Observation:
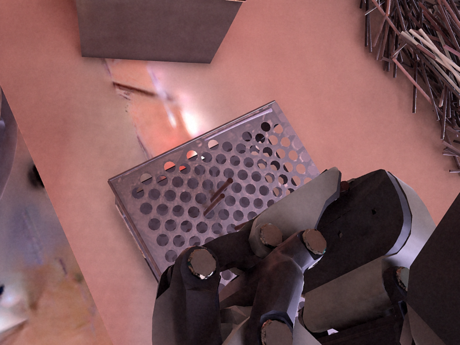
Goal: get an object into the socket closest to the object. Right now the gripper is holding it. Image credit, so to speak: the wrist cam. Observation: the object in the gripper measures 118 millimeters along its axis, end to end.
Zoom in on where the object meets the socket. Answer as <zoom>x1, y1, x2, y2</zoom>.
<zoom>200, 170, 300, 270</zoom>
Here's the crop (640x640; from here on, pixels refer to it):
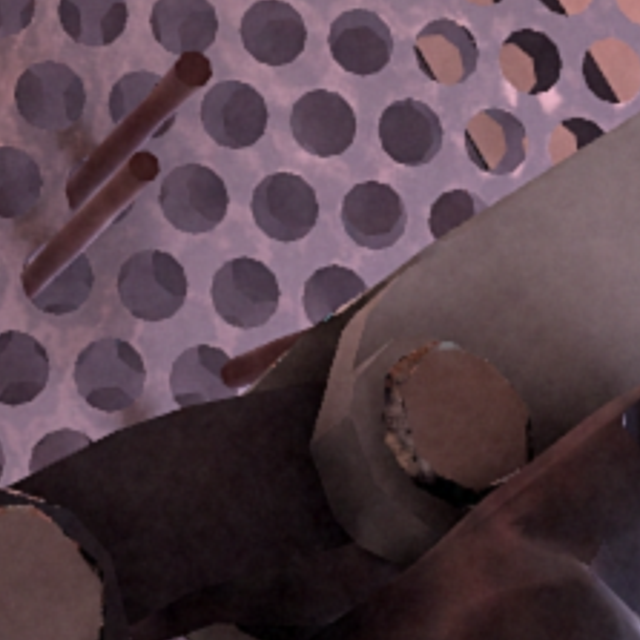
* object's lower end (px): [235, 374]
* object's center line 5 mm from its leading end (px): [252, 368]
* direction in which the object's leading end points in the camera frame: [-0.31, 0.27, 0.91]
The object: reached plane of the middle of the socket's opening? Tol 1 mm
no
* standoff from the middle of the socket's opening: 19 mm
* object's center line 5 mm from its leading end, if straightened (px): [251, 368]
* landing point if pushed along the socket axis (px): [182, 395]
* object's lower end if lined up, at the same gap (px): [259, 359]
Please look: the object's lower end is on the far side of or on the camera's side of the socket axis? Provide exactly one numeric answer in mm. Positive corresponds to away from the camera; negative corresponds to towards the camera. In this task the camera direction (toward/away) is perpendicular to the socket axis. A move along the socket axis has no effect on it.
-3
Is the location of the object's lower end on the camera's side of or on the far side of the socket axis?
camera's side
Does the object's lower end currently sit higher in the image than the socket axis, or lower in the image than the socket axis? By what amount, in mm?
0 mm
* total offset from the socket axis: 3 mm
